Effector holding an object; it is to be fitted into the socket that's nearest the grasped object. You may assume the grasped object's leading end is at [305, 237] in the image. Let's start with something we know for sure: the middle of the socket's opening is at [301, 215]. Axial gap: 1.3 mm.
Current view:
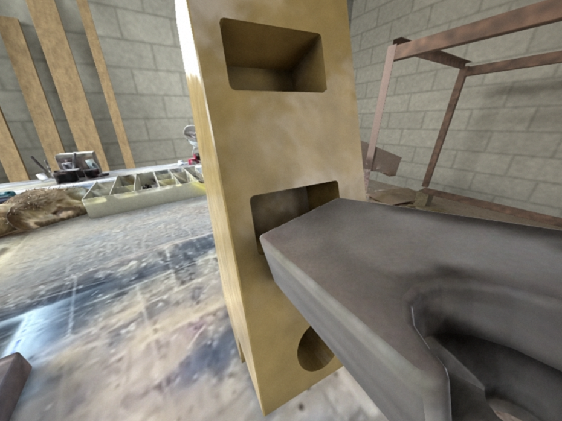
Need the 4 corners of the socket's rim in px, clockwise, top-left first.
[248, 196], [337, 180], [343, 230], [258, 256]
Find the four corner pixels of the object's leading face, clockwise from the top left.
[256, 235], [334, 197], [344, 238], [274, 281]
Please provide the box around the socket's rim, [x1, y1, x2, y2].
[248, 180, 343, 256]
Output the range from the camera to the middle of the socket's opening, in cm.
8.4 cm
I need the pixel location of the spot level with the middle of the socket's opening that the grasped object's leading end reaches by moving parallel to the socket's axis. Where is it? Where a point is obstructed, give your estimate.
[303, 236]
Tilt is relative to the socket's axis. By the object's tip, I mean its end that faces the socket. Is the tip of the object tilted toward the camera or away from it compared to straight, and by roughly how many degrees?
Toward the camera, 2°
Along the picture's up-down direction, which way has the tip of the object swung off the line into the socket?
Upward
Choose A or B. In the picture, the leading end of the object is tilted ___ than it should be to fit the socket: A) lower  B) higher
B
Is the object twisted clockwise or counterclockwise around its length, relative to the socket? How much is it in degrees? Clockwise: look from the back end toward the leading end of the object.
counterclockwise, 12°
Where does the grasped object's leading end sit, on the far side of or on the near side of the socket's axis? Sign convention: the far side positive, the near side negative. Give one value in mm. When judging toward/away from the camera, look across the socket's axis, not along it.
4
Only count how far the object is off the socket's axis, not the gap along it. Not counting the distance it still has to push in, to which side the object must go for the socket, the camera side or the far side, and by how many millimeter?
To the camera side, 4 mm.
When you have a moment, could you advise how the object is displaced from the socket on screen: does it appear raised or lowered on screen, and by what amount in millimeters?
Lowered, 9 mm
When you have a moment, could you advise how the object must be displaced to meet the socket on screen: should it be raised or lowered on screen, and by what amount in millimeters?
Raised, 9 mm
